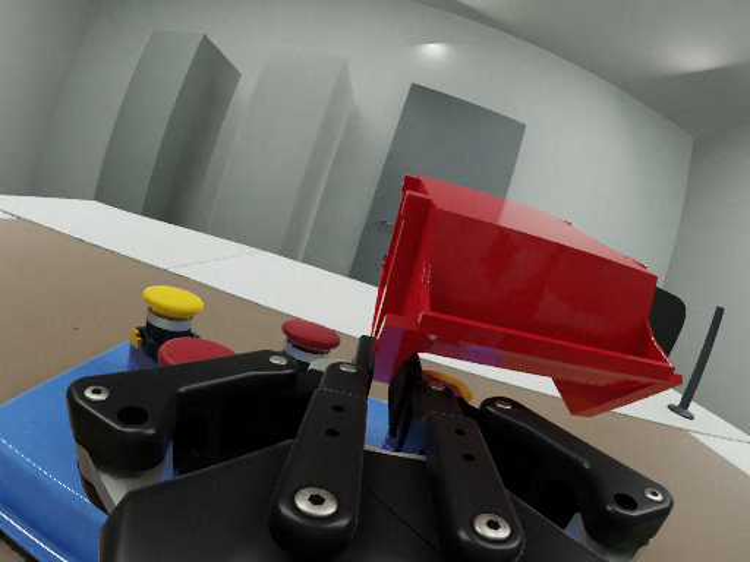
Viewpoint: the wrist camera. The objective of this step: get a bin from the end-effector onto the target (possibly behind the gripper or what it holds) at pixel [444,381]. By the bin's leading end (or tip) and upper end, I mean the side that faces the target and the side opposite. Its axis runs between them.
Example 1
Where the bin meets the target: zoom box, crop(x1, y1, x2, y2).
crop(360, 160, 690, 490)
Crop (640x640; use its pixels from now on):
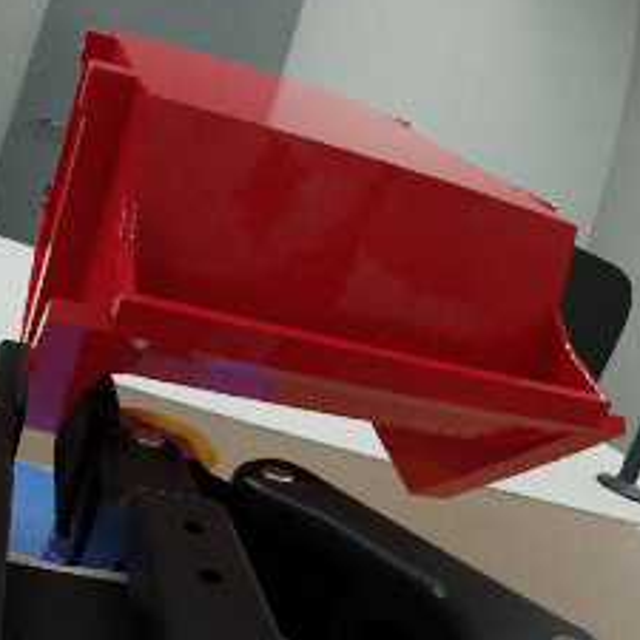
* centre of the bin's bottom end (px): (205, 328)
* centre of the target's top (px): (163, 429)
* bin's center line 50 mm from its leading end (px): (257, 175)
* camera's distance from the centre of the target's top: 23.2 cm
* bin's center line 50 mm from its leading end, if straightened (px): (259, 173)
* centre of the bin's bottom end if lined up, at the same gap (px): (202, 329)
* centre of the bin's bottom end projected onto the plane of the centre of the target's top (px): (167, 426)
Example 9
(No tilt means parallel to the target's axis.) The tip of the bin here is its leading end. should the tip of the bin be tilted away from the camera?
no
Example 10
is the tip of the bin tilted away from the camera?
yes
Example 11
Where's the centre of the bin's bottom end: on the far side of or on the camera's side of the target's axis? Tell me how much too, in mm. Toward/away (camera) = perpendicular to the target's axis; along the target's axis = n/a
Unclear from this view: probably between 1 mm to the camera's side and 12 mm to the far side. I'd look again from closer, or from another side.
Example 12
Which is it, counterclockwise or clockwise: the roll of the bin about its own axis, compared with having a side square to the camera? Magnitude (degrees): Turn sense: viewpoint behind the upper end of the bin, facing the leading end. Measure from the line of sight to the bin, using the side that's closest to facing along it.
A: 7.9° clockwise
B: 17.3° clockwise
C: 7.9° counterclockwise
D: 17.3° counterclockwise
D
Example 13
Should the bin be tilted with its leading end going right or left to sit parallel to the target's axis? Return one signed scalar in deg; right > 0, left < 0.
-0.3
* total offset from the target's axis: 3 mm
